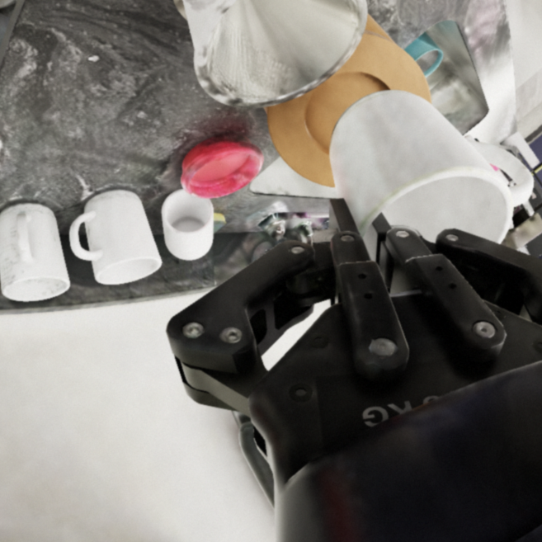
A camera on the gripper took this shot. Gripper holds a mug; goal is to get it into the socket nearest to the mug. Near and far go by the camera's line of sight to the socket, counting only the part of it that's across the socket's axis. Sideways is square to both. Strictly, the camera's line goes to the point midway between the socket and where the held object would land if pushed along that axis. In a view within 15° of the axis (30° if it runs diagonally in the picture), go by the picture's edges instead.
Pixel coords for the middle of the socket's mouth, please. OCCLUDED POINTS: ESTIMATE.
[352, 117]
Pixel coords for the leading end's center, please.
[385, 141]
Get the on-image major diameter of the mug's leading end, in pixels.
111
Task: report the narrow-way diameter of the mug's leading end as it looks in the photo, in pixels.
92
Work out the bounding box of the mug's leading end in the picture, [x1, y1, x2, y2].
[330, 89, 437, 185]
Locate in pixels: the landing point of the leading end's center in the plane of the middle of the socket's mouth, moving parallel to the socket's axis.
[364, 102]
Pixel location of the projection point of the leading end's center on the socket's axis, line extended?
[368, 159]
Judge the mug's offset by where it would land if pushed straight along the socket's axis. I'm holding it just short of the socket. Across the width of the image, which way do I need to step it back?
To the left.
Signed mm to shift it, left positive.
15.0 mm
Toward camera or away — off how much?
7.4 mm toward the camera.
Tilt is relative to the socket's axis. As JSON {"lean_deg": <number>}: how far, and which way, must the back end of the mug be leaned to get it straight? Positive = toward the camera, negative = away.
{"lean_deg": 6}
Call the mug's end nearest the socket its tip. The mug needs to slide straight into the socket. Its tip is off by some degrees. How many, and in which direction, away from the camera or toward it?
6 degrees, toward the camera.
